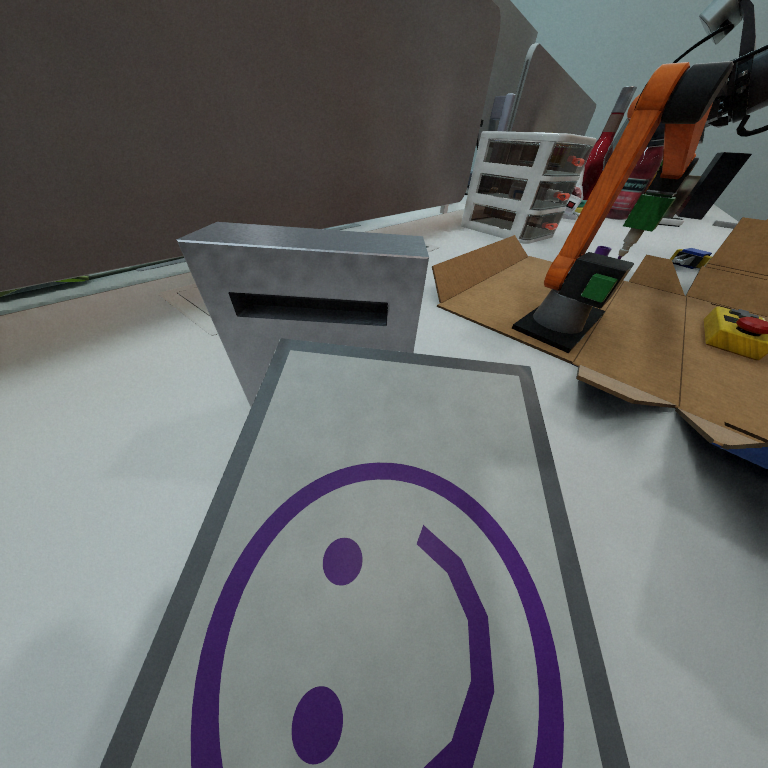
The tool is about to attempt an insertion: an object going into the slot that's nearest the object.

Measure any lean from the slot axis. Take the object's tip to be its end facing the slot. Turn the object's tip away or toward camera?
away
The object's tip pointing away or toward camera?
toward
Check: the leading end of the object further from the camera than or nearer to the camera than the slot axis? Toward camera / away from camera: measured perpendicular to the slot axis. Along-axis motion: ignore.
nearer
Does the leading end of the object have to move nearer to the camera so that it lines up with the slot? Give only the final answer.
no
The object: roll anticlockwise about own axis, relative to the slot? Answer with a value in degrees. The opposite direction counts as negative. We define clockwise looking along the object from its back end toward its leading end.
-1
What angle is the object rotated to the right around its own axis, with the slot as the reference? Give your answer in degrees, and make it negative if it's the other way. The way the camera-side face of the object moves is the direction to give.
1
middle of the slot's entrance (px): (310, 309)
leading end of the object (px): (403, 361)
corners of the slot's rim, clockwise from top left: (227, 291), (388, 302), (386, 326), (236, 316)
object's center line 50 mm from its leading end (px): (381, 630)
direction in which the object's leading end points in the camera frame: [0.10, -0.84, 0.53]
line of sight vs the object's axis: 53 degrees
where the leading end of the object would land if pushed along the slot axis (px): (400, 288)
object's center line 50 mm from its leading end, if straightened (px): (414, 644)
